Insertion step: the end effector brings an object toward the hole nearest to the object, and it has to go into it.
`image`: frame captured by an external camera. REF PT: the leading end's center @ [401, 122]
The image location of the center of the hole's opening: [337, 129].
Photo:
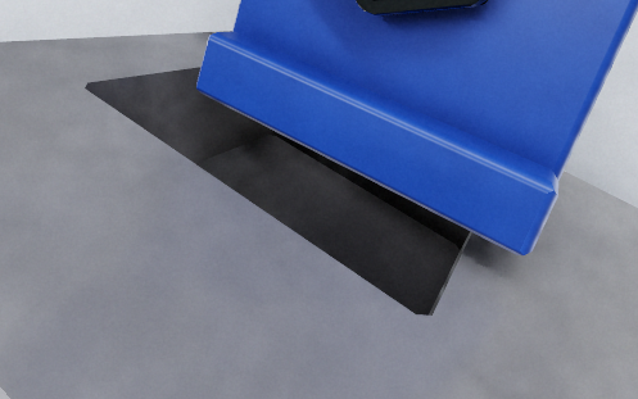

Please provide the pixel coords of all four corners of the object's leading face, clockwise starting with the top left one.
[189, 91], [346, 59], [546, 142], [527, 266]
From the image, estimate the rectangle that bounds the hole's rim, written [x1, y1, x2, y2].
[78, 52, 507, 323]
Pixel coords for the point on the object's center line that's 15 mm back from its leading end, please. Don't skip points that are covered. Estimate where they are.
[432, 38]
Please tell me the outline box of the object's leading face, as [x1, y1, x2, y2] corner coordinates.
[189, 59, 546, 266]
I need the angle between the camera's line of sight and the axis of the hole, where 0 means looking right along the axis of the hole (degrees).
68°
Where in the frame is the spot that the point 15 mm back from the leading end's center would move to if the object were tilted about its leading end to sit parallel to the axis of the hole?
[437, 40]
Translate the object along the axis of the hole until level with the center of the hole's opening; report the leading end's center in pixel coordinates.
[395, 134]
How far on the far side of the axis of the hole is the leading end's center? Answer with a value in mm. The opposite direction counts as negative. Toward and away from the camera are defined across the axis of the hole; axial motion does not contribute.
+8.2
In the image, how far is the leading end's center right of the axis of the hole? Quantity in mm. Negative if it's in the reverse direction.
+9.0
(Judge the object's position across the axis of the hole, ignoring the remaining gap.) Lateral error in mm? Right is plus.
9.0 mm
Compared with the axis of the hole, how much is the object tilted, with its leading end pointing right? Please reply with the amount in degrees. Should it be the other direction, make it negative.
+3
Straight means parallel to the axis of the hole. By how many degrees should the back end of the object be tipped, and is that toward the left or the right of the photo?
3°, toward the right.
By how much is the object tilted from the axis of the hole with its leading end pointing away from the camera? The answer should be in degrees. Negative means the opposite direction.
-1
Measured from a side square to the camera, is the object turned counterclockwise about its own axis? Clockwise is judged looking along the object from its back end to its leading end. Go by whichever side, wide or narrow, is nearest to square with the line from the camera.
no
